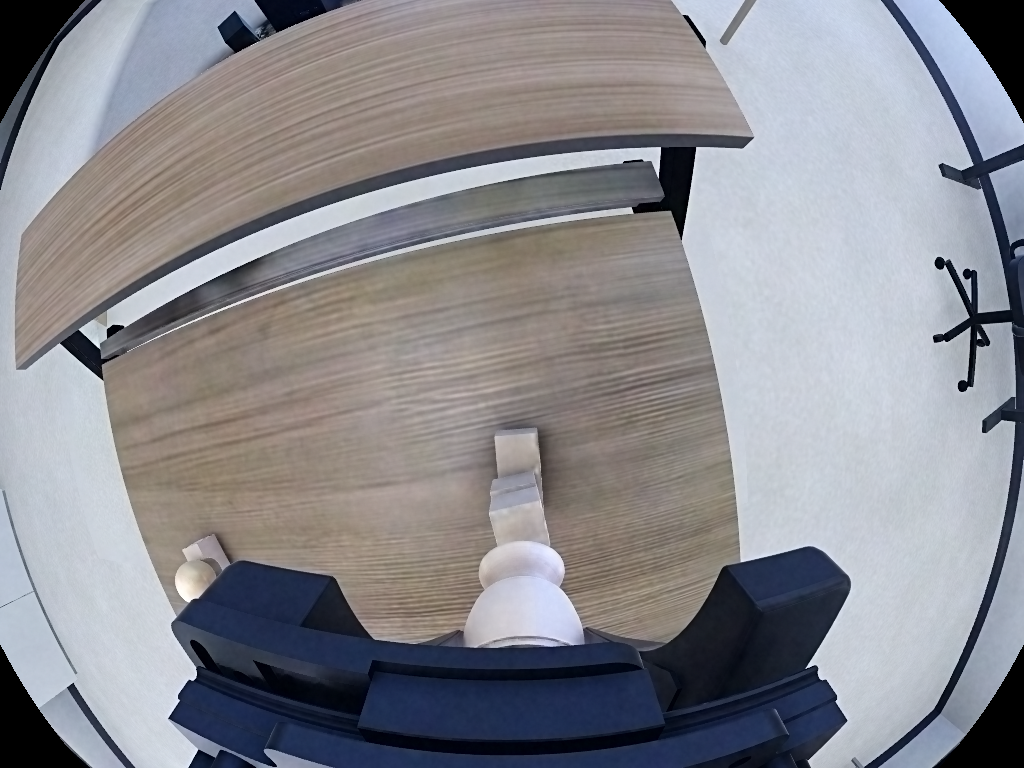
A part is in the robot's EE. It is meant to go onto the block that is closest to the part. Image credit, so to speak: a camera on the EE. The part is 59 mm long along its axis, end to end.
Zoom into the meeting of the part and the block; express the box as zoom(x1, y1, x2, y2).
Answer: zoom(390, 490, 590, 690)
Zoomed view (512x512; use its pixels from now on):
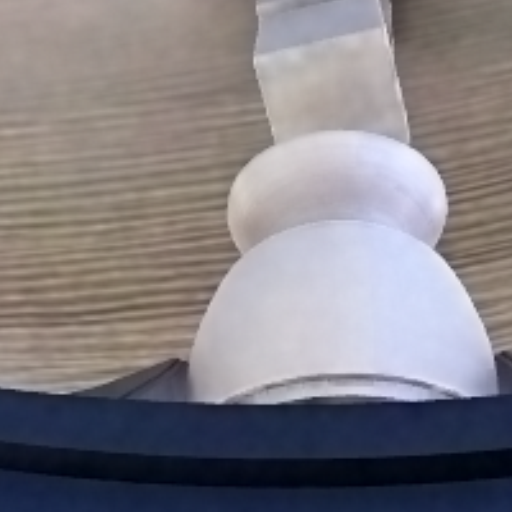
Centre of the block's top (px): [332, 104]
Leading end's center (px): [337, 209]
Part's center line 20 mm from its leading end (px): [339, 286]
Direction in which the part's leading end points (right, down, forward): [0.00, -0.29, 0.96]
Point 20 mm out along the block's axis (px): [334, 143]
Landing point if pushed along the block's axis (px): [333, 135]
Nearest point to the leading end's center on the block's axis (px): [336, 175]
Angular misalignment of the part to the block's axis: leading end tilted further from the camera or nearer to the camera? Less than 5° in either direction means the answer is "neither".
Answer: Nearer
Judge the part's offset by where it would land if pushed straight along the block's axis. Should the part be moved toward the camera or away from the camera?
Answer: toward the camera
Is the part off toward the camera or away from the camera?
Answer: away from the camera
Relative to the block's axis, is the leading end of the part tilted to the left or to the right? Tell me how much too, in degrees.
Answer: Right, 0.9°
